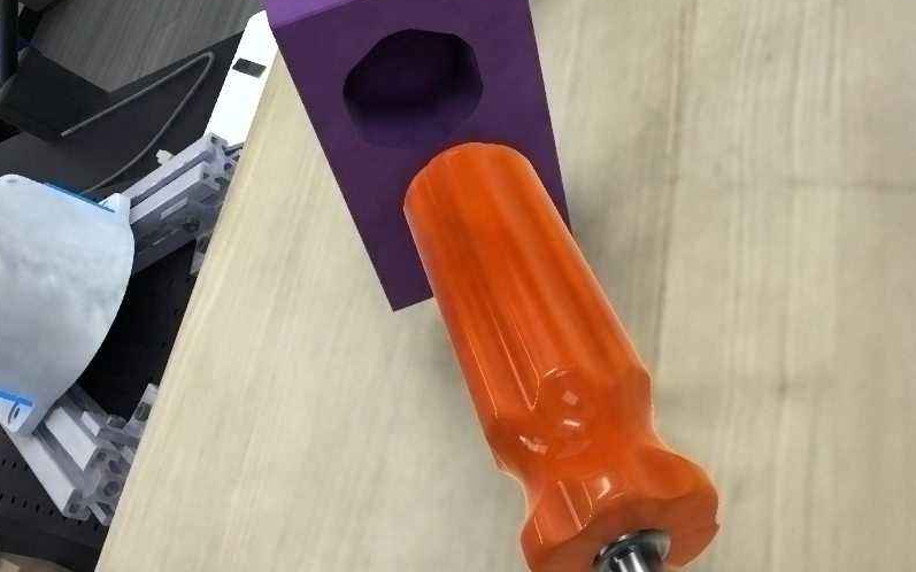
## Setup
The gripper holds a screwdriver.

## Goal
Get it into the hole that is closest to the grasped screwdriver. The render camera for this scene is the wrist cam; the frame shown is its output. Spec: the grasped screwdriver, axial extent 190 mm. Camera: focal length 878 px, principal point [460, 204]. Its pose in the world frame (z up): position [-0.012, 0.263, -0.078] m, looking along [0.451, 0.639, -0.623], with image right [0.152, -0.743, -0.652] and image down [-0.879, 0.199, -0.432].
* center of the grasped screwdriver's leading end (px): [465, 188]
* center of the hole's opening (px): [414, 92]
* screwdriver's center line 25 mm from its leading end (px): [501, 267]
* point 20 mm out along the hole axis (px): [437, 143]
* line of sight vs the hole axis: 36 degrees
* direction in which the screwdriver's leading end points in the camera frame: [-0.27, -0.62, 0.74]
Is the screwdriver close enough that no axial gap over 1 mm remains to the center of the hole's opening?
no
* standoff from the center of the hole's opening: 24.4 mm
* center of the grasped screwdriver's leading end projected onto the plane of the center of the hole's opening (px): [436, 124]
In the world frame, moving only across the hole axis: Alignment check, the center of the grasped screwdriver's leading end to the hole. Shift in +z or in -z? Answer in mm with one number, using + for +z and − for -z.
10.5
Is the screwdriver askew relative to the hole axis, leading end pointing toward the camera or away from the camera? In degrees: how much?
1 degree away
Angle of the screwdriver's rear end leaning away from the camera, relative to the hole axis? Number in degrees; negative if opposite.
-1
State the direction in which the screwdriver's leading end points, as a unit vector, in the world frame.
[0.84, 0.55, -0.01]
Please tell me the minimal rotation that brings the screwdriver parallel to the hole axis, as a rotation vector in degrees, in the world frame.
[0, -1, 0]
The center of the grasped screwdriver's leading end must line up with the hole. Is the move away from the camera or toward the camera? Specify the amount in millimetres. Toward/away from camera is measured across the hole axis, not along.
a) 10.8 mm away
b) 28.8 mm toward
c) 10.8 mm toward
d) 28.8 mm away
c
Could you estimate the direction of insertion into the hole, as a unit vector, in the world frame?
[0.84, 0.55, 0.00]
